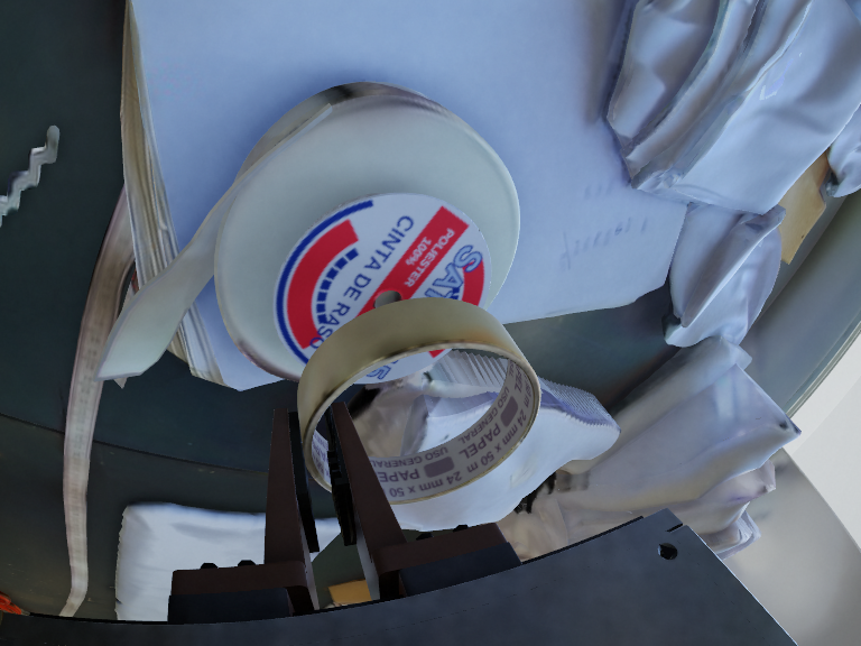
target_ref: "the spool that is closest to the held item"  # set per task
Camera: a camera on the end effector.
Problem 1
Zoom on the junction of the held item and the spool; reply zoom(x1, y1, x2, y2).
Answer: zoom(190, 90, 680, 580)
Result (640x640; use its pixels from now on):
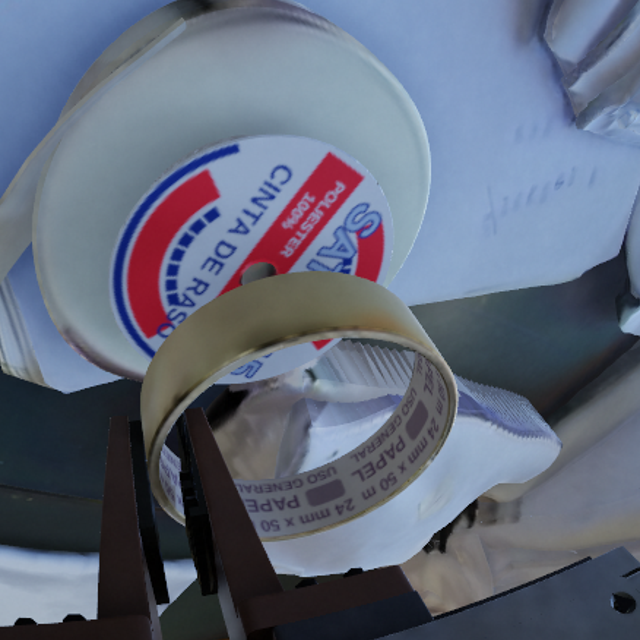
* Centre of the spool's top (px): [260, 278]
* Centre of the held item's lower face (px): [288, 395]
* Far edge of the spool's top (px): [300, 368]
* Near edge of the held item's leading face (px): [236, 286]
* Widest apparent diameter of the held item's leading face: 292 px
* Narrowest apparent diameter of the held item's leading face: 202 px
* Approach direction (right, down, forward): [-0.35, -0.62, 0.70]
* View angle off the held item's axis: 48°
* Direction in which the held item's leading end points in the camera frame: [-0.29, -0.58, 0.76]
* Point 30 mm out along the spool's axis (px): [297, 354]

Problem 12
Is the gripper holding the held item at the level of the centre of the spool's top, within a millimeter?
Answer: No
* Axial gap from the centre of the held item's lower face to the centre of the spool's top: 20.5 mm
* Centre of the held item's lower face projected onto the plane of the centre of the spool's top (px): [266, 344]

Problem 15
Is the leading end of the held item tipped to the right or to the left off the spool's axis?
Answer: Right

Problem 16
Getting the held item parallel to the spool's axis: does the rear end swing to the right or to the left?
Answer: Right

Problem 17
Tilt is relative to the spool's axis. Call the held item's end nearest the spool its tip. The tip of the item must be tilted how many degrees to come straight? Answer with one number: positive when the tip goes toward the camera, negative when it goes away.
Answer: +5°

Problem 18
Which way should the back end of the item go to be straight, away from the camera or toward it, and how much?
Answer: Away from the camera, 5 degrees.

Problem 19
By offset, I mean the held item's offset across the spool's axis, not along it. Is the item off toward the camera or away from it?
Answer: away
